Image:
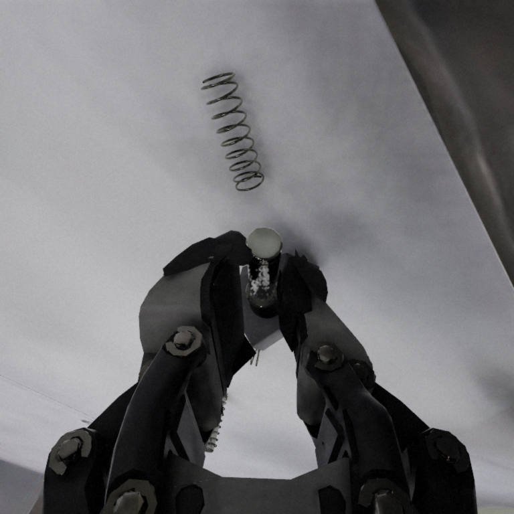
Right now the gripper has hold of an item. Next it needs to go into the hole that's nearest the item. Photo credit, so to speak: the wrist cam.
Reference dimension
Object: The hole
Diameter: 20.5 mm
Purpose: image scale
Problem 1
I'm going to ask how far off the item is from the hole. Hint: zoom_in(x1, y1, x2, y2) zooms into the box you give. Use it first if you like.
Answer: zoom_in(170, 240, 320, 390)
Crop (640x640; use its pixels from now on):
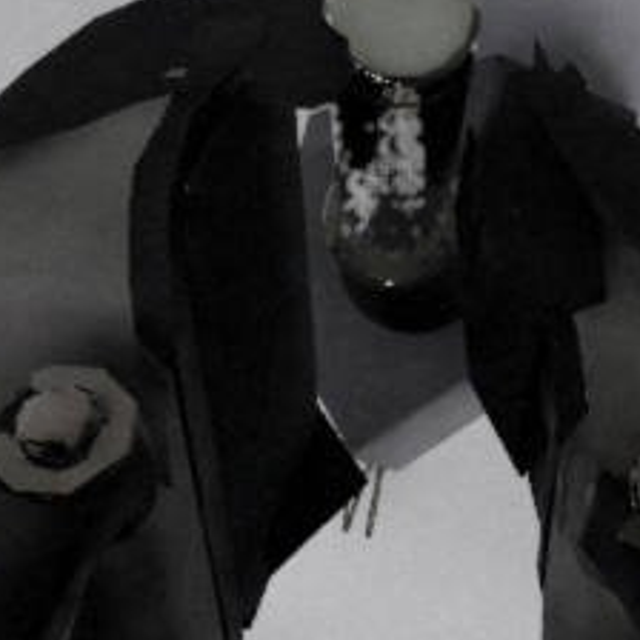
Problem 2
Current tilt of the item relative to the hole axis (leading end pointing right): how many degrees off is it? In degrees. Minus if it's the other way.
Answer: -16
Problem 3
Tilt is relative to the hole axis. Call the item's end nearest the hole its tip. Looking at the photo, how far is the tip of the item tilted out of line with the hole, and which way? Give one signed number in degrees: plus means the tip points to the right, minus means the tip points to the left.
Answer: -16°
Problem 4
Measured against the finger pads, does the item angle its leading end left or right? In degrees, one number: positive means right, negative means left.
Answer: -2
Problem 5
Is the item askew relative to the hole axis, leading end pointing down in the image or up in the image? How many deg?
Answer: 0°
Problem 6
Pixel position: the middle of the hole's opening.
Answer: (417, 250)
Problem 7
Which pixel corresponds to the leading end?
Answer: (392, 223)
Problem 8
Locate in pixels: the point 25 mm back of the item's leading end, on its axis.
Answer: (395, 153)
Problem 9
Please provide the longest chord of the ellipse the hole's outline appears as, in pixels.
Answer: 166
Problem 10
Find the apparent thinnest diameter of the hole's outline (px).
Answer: 156
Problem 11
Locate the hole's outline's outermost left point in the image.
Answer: (338, 256)
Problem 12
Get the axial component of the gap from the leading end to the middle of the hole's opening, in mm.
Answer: 12.3
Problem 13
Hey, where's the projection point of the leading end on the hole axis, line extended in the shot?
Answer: (390, 225)
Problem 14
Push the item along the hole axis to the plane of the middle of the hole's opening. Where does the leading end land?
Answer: (419, 248)
